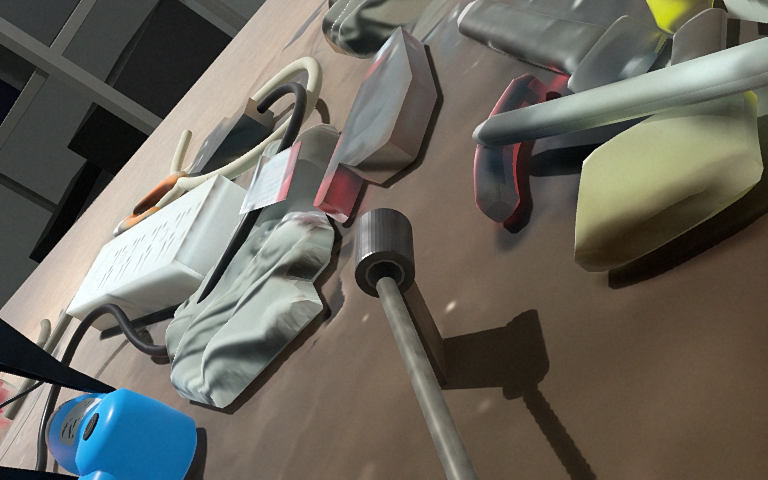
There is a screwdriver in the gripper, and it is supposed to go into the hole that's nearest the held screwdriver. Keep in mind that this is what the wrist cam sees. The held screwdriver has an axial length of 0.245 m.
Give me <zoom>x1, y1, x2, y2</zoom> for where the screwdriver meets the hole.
<zoom>340, 230, 500, 390</zoom>
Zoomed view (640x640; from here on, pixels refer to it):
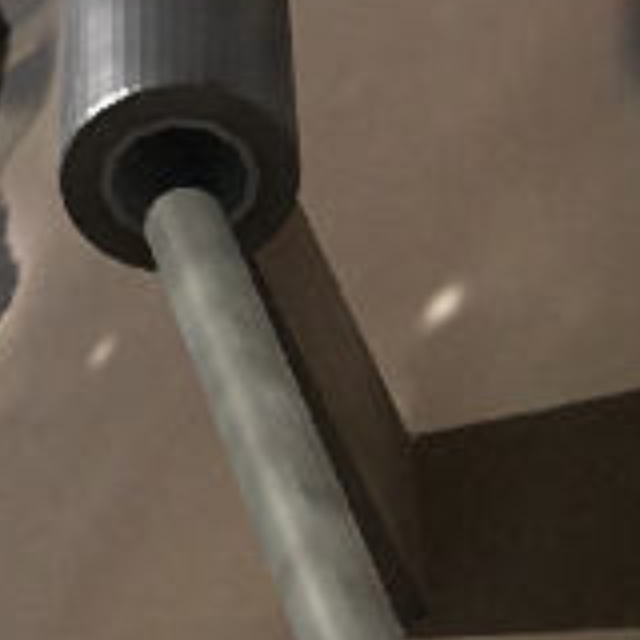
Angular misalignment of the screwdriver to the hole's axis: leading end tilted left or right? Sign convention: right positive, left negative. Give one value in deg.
-9
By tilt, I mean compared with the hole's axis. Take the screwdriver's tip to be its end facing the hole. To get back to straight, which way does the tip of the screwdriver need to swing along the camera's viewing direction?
Toward the camera
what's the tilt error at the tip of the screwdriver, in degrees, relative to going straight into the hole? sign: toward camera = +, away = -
-14°
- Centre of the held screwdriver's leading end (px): x=184, y=224
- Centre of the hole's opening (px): x=179, y=181
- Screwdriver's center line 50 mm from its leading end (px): x=341, y=616
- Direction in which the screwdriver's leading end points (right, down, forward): [-0.16, -0.36, 0.92]
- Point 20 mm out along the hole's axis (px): x=185, y=384
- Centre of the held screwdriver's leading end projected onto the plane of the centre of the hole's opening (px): x=183, y=178
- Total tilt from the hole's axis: 17°
